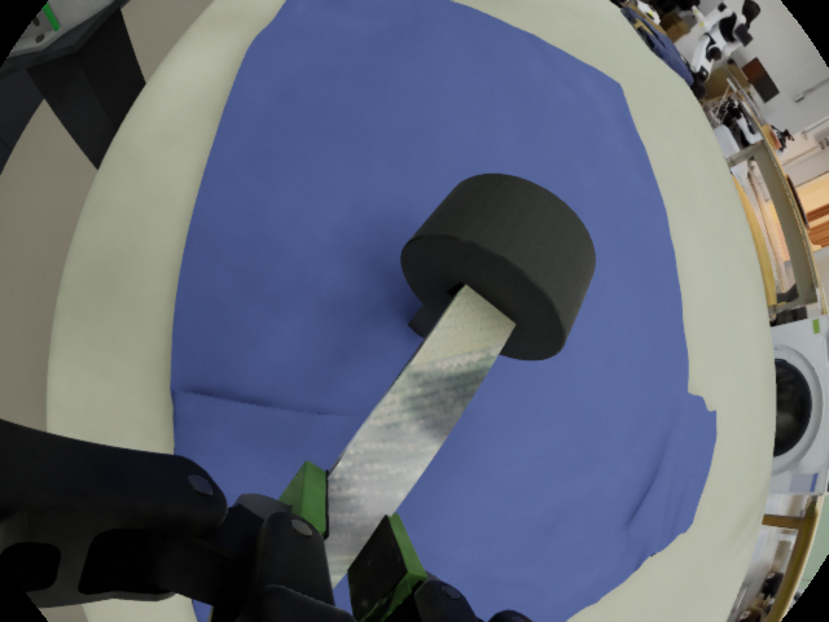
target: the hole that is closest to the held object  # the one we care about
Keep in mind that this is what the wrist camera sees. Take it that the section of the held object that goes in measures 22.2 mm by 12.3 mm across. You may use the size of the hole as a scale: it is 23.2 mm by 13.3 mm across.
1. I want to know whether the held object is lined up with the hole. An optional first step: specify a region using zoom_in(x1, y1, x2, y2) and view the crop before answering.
zoom_in(350, 180, 690, 520)
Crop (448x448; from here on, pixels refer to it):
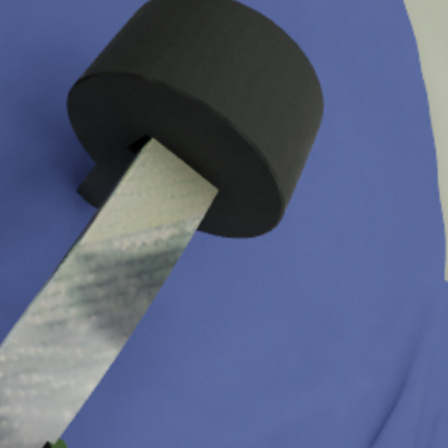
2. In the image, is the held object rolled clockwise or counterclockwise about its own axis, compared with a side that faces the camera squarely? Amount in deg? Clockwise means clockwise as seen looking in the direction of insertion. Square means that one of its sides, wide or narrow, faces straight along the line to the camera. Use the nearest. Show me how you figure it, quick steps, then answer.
Across its leading end, its midline runs from (144, 144) to (208, 195)
Square to the camera, that would run from (142, 148) to (211, 192)
So it's rolled about 12° clockwise
So: clockwise, 12 degrees
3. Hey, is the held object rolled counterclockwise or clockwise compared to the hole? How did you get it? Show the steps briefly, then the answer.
Across its leading end, its midline runs from (144, 144) to (208, 195)
Matched to the hole, that would run from (146, 143) to (206, 195)
So it's rolled about 6° counterclockwise
So: counterclockwise
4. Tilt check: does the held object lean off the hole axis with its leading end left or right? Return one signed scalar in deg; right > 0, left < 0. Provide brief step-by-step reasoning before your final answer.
Leading end at (177, 170)
50 mm back along its center line: (70, 331)
If it were straight, that would be at (71, 332)
The difference has a component of 1.7 px left
At about 4.22 px/mm, that's 1.7 / 4.22 = 0.4 mm
Its back end leans asin(0.4 / 50) = 0° that way
So: 0
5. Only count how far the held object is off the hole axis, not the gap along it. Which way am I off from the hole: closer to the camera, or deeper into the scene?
Closer to the camera.
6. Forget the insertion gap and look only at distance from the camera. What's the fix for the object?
Move it away from the camera.
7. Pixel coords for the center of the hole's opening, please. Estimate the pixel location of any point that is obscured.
(167, 167)
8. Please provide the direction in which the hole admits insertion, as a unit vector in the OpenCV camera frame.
[0.56, -0.76, 0.34]
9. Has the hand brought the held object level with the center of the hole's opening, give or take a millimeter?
yes
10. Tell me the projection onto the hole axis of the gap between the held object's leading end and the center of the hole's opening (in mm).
0.5 mm
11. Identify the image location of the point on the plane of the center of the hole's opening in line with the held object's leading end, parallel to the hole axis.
(178, 169)
